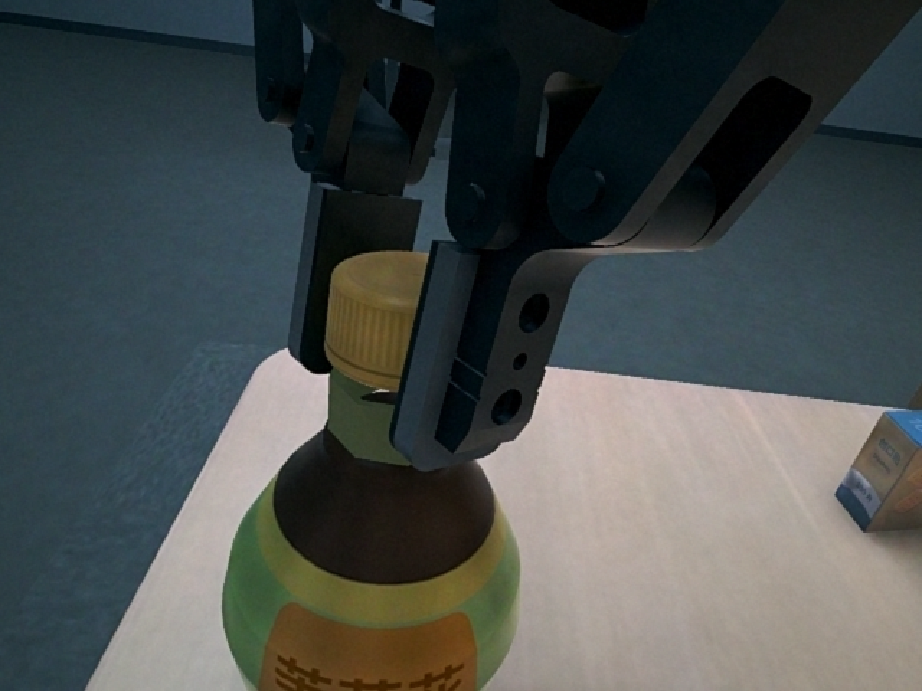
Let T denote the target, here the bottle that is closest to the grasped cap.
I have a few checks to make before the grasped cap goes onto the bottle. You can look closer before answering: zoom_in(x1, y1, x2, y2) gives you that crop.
zoom_in(220, 230, 520, 530)
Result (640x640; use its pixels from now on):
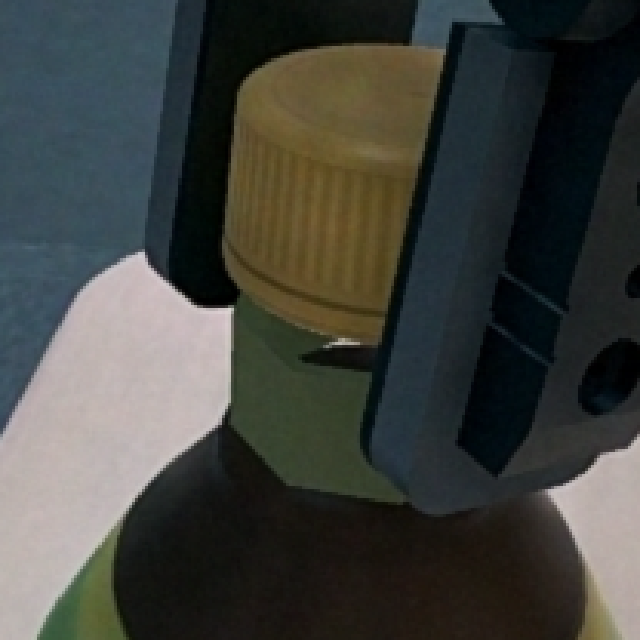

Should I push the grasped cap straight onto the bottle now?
No. Tilt the grasped cap's rear end 7 deg toward the viewer, pivoting on its leading end. Shift the grasped cap 2.1 mm to the left and 1.5 mm away from the viewer. Then guide it straight on.

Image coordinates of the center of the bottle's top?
(376, 301)

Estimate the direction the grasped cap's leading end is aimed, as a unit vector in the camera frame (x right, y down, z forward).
[-0.12, 0.90, 0.42]

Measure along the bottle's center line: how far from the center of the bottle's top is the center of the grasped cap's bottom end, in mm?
5.1 mm

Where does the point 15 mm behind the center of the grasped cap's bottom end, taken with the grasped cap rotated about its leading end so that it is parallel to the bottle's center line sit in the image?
(416, 118)

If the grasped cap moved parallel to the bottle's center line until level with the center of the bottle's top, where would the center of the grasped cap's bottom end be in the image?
(397, 312)

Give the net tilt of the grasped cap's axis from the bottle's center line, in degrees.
7 deg
